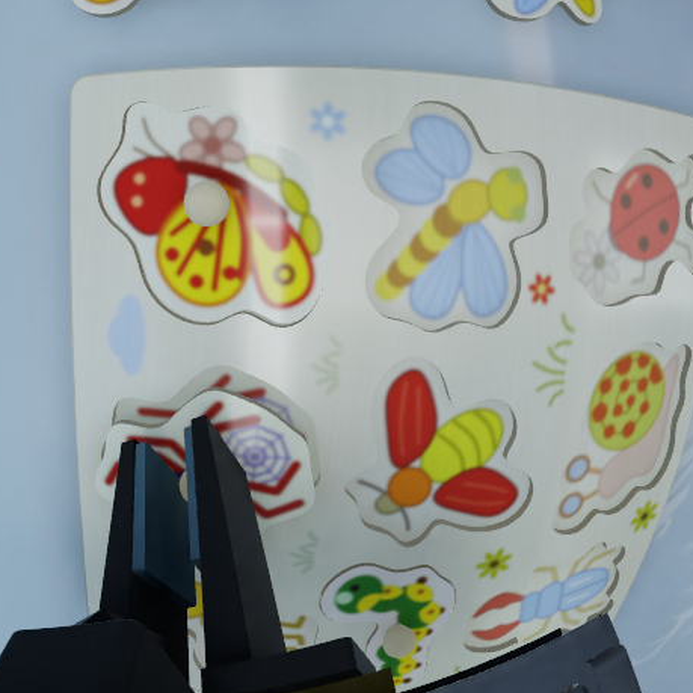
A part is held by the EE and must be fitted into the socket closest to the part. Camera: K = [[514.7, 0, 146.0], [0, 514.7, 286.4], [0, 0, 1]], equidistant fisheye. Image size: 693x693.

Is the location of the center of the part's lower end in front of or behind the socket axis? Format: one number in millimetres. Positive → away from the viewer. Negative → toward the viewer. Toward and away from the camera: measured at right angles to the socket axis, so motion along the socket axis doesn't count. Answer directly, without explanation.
6.2
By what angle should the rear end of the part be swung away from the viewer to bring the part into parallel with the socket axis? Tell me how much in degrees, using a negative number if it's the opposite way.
1
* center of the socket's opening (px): (207, 462)
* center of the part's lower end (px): (203, 482)
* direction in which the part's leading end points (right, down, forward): [0.24, -0.12, 0.96]
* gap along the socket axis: 2.0 mm
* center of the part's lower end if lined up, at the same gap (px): (206, 465)
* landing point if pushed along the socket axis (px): (204, 479)
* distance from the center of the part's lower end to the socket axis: 6.3 mm
